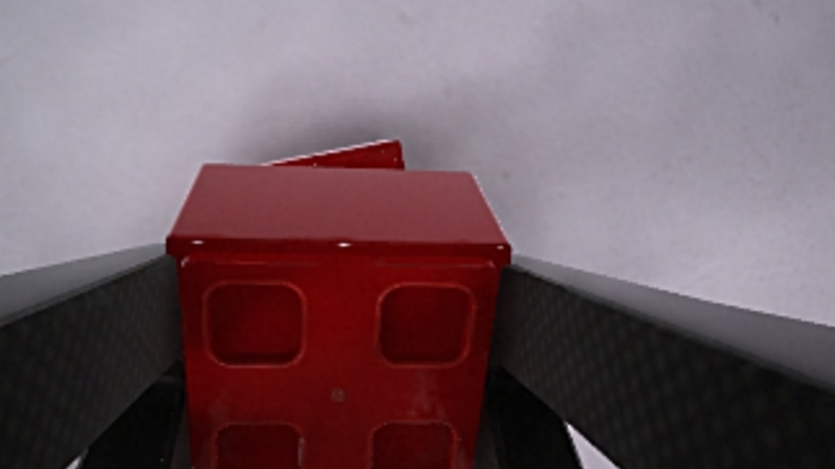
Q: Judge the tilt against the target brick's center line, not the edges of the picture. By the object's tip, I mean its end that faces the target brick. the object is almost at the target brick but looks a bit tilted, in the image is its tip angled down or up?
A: its tip is angled up.
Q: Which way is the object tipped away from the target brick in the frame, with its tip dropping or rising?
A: rising
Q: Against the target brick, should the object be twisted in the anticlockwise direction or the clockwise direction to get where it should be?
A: anticlockwise
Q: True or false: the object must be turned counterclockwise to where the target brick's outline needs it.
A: True
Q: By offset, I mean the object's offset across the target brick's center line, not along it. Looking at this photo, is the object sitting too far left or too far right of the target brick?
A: It's sitting too far right.
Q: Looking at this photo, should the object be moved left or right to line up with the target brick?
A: It should be moved left.
